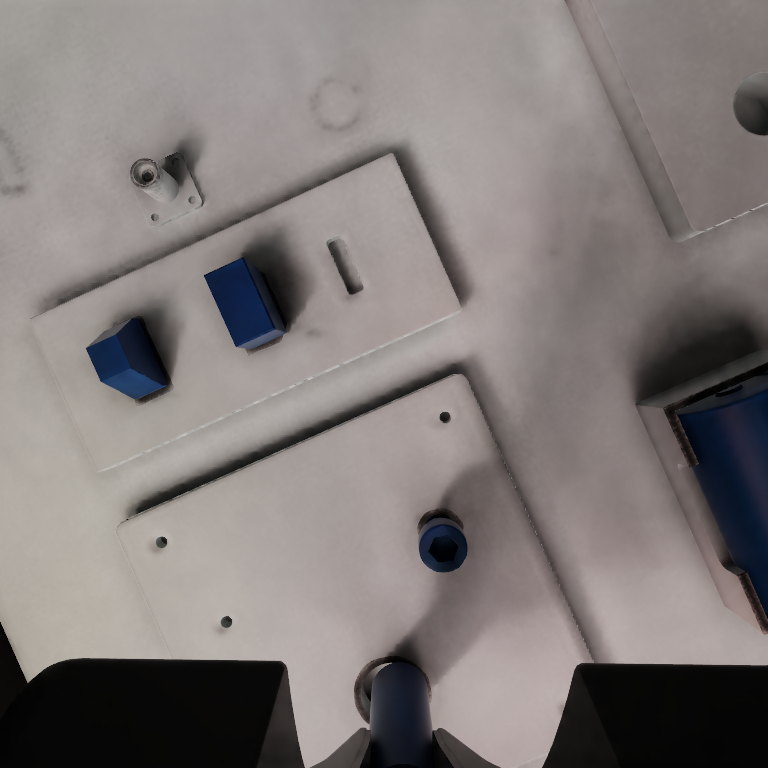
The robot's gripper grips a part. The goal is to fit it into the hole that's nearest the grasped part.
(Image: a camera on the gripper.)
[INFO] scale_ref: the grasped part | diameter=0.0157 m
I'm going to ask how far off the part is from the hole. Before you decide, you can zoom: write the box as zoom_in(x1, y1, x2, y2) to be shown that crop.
zoom_in(270, 568, 470, 768)
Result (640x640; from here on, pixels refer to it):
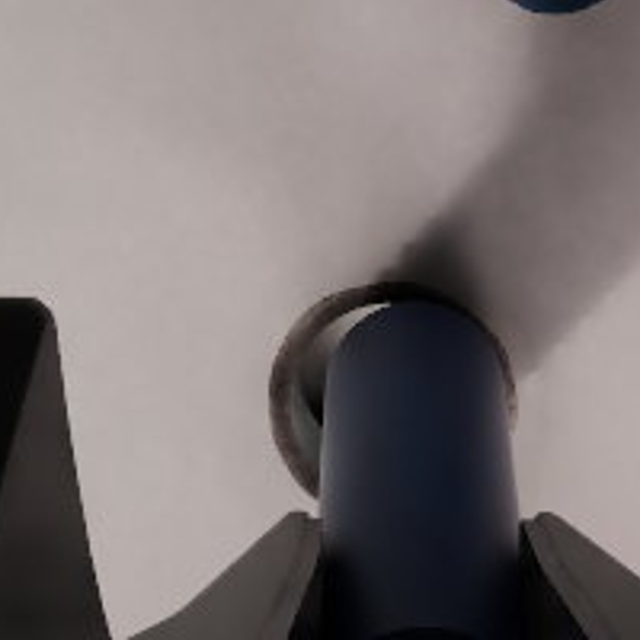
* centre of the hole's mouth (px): (393, 404)
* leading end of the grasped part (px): (414, 388)
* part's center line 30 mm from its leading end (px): (421, 583)
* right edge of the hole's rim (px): (497, 406)
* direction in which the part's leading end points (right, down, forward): [0.01, 0.01, 1.00]
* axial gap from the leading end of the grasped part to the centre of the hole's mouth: 4.5 mm
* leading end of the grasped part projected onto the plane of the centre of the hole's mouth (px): (414, 364)

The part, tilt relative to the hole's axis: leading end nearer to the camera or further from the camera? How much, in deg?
further, 1°

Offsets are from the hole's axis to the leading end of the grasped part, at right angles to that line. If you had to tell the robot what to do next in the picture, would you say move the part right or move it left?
I'd say move it left.

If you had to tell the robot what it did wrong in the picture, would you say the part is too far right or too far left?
I'd say it's too far right.

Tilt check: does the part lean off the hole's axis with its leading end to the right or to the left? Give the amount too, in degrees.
left, 1°

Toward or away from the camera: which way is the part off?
Toward the camera

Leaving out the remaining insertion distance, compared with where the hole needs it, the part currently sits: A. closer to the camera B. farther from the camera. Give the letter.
A
